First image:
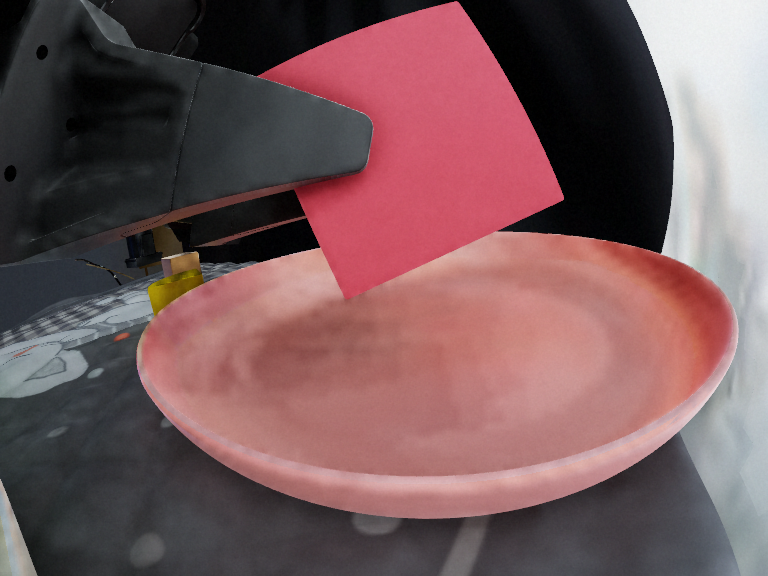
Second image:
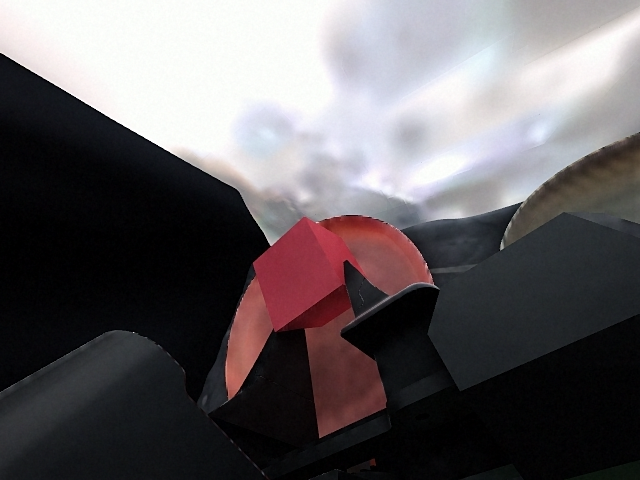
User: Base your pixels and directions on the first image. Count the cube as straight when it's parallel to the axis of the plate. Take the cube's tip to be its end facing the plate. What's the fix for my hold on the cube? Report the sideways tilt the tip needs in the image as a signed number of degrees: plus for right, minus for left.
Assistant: -20°

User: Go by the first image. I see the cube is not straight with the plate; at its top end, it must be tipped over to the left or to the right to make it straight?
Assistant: It must be tipped to the right.

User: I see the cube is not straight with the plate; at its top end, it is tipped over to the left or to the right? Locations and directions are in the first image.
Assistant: It is tipped to the left.

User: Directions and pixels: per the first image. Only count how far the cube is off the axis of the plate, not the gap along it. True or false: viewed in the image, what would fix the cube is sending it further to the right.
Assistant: False

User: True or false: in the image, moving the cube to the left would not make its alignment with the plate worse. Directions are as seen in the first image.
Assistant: True

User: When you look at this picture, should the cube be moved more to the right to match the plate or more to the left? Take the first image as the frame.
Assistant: left

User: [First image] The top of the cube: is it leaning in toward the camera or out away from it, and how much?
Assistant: Out away from the camera, 4 degrees

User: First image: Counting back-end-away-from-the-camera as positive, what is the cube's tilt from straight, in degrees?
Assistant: 4 degrees

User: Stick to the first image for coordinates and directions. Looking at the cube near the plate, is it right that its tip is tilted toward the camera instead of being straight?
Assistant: Yes

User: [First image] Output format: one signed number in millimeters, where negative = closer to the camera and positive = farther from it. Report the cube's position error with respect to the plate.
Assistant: -32.6

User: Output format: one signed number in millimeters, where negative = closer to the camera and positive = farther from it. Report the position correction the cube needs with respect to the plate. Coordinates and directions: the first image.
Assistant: 32.6

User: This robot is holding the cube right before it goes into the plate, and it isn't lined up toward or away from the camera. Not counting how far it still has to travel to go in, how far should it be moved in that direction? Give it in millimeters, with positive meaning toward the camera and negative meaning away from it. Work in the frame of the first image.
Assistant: -32.6 mm
